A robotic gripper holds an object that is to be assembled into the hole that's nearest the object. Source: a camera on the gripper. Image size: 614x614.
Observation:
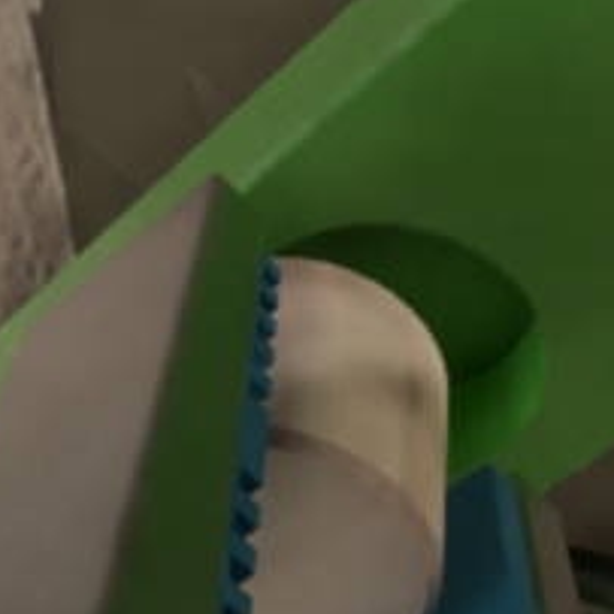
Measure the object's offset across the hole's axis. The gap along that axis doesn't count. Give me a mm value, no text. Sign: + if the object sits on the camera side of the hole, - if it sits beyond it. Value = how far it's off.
2
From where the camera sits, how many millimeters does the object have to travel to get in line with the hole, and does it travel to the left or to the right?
8 mm, to the right
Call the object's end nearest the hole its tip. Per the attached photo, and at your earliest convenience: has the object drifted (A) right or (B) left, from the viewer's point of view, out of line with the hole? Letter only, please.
B
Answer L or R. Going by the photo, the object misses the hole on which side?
L
